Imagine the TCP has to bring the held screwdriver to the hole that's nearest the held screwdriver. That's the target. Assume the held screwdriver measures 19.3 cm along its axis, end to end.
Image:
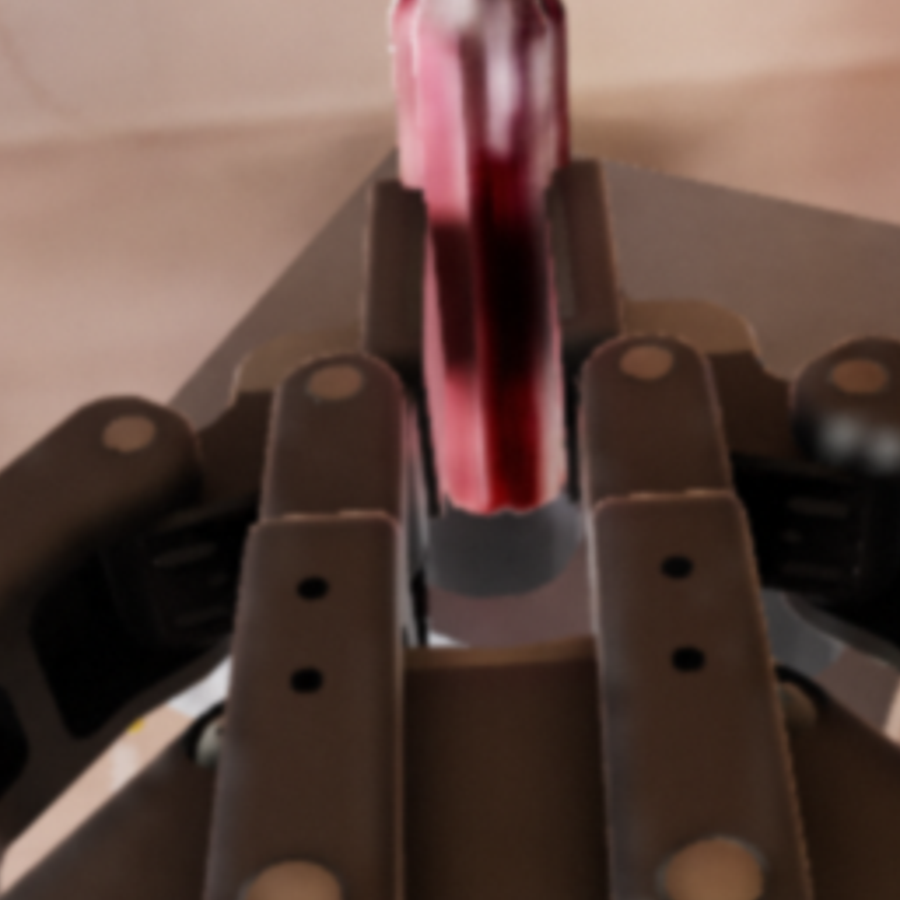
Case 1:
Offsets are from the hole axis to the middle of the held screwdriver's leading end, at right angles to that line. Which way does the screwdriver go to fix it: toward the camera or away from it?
Toward the camera, 5 mm.
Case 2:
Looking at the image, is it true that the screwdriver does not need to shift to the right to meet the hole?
Yes
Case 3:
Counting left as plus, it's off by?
-2 mm
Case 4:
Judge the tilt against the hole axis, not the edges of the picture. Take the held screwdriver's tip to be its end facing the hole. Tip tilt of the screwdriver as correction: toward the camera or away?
As correction, the tip should be tilted 11° away from the camera.
